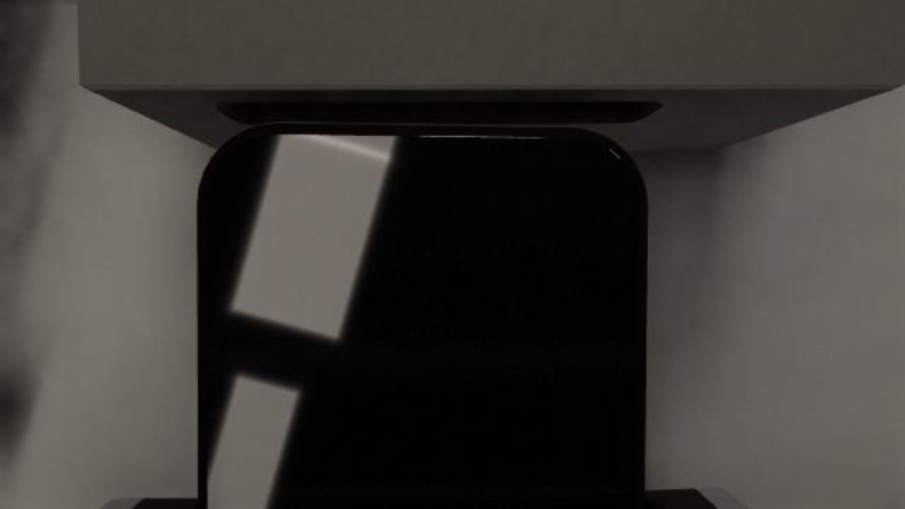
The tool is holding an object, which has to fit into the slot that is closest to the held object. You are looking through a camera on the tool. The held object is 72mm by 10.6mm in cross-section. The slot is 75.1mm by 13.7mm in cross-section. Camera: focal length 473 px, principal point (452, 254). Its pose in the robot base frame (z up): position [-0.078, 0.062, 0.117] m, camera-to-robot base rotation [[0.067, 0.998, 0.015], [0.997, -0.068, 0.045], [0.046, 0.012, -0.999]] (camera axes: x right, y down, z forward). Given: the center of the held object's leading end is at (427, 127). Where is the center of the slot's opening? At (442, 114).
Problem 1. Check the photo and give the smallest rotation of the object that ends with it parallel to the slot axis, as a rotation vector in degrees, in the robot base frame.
[0, 0, 1]
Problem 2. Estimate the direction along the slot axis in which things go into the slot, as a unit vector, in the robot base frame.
[-1.00, 0.05, 0.00]
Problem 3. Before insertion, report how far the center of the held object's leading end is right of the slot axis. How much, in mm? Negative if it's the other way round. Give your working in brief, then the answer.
Leading end at (427, 127), slot at (442, 114)
Gap along the axis ≈ 3.6 mm
Pushed straight in, it lands at (427, 105)
Its miss has a component of 15.7 px left
Scale that way ≈ 5.87 px/mm
Offset = 15.7 / 5.87 = 2.7 mm
So: -2.7
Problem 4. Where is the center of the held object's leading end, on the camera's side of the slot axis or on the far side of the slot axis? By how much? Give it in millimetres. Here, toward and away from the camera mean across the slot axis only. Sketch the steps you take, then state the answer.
Leading end at (427, 127), slot at (442, 114)
Gap along the axis ≈ 3.6 mm
Pushed straight in, it lands at (427, 105)
Its miss has a component of 8.1 px towards the camera
Scale that way ≈ 1.72 px/mm
Offset = 8.1 / 1.72 = 4.7 mm
So: 4.7 mm to the camera's side
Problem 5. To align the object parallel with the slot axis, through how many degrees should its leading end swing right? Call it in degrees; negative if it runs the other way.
-1
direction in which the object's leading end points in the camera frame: [0.00, -1.00, -0.01]
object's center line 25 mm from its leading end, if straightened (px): (430, 278)
